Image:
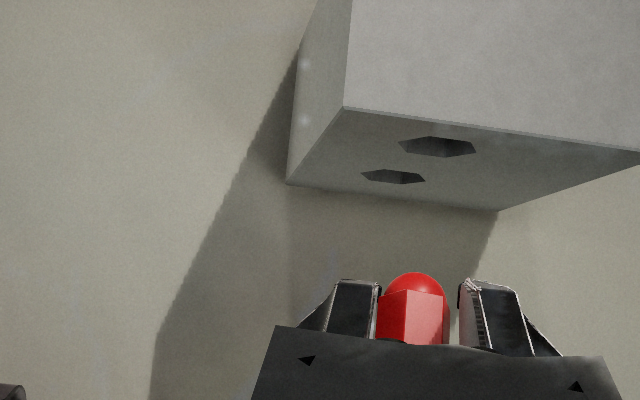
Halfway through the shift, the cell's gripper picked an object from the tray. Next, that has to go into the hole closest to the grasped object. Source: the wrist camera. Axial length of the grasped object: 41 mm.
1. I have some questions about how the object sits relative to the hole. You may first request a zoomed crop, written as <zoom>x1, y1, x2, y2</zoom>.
<zoom>180, 10, 560, 390</zoom>
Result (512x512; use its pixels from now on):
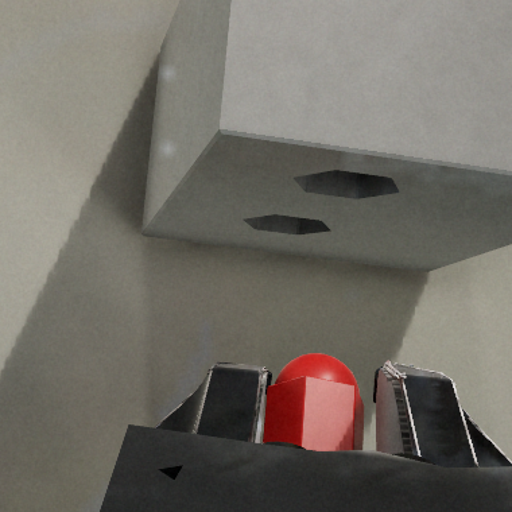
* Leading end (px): (318, 357)
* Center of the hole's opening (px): (346, 185)
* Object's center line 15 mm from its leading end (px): (313, 446)
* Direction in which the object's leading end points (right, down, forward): [0.12, -0.86, 0.50]
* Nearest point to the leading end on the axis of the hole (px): (334, 361)
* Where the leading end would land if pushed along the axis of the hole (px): (331, 175)
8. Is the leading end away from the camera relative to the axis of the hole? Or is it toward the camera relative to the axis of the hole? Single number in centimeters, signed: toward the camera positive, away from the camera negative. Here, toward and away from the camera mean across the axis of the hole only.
0.57
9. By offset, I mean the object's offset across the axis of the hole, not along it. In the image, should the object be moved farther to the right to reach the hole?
Yes
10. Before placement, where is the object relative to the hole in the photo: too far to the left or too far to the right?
It's too far to the left.
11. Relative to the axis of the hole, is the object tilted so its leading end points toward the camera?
No
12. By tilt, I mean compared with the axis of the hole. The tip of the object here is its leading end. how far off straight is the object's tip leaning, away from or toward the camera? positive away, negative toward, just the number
+20°
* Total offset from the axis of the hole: 0.63 cm
